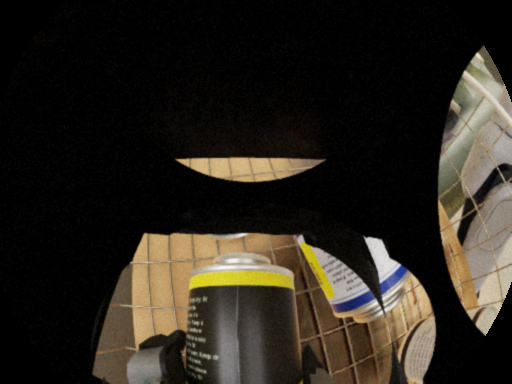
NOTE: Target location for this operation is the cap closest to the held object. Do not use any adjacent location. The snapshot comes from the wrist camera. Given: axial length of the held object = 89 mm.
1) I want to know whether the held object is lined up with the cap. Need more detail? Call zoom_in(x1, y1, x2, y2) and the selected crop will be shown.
zoom_in(110, 134, 360, 384)
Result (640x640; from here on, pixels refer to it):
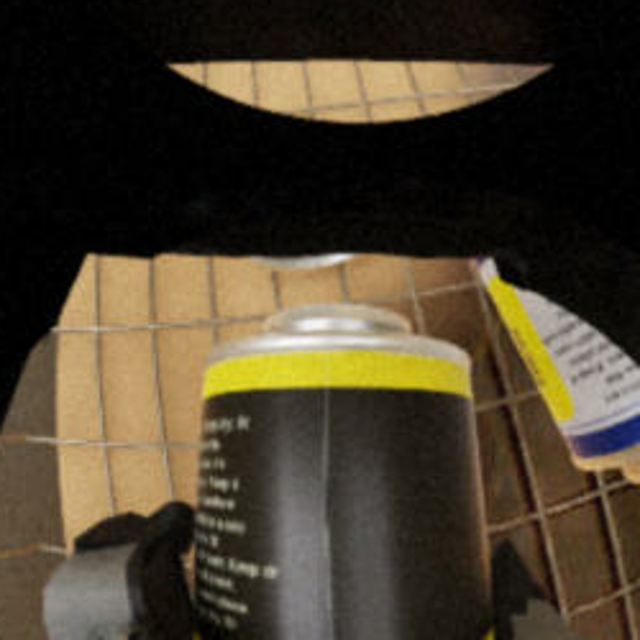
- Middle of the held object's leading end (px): (336, 331)
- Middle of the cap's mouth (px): (317, 241)
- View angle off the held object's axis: 71°
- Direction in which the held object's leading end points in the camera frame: [-0.04, -0.75, 0.66]
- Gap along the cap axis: 27.2 mm
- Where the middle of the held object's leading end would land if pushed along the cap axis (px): (318, 241)
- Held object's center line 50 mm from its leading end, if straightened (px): (378, 511)
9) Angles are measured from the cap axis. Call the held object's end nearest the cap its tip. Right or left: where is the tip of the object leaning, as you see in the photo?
right
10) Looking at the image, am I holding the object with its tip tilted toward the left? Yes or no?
No
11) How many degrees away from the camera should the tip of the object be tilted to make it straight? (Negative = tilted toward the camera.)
-8°
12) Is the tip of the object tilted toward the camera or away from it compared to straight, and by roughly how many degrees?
Away from the camera, 8°
